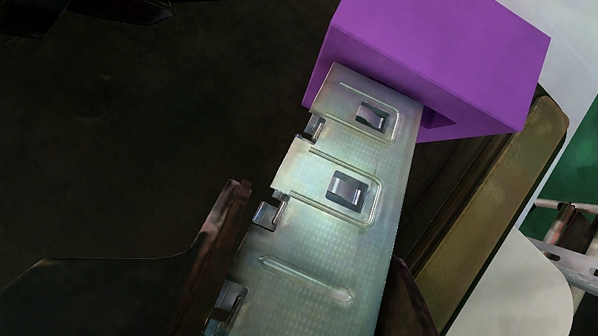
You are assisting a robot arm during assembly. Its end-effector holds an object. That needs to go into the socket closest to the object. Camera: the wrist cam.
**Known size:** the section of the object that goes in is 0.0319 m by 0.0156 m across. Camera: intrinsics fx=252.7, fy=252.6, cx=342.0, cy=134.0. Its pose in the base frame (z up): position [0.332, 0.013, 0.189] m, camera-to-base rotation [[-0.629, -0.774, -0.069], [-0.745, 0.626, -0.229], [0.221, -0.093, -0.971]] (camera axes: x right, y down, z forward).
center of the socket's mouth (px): (402, 105)
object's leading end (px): (372, 93)
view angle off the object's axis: 51 degrees
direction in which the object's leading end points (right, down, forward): [0.34, -0.81, 0.47]
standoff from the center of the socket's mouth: 2.9 mm
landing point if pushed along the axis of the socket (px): (375, 85)

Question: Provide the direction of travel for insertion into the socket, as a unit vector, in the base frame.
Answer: [0.43, -0.90, 0.00]

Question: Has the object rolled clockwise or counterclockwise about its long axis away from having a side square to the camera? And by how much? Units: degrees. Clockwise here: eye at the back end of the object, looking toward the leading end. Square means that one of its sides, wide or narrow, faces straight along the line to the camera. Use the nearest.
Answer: 7 degrees clockwise

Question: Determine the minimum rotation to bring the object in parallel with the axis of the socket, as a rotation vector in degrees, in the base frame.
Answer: [-16, -8, 2]

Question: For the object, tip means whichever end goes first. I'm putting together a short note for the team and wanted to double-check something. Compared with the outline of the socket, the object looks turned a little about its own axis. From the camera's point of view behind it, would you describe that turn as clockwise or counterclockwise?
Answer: Counterclockwise

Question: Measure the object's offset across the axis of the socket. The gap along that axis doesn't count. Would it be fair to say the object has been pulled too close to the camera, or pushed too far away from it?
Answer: pulled

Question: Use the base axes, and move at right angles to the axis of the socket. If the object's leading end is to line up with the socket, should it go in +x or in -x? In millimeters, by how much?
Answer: 11.9 mm -x

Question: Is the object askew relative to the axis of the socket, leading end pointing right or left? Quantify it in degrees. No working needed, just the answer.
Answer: 3 degrees left

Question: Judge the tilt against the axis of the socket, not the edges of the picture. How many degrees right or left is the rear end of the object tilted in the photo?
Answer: 3° right.

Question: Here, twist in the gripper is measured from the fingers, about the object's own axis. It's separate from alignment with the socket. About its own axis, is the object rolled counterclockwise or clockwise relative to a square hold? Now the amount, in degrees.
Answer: 14 degrees counterclockwise

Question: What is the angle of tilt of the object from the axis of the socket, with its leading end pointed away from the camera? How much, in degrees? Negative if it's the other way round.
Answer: 18

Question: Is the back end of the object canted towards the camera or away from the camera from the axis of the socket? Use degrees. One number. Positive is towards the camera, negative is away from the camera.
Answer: 18

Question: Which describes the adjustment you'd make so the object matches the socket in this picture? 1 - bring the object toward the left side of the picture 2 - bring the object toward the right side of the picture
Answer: 2

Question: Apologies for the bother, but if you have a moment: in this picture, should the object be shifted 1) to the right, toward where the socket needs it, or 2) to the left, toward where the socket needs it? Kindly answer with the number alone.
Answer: 1
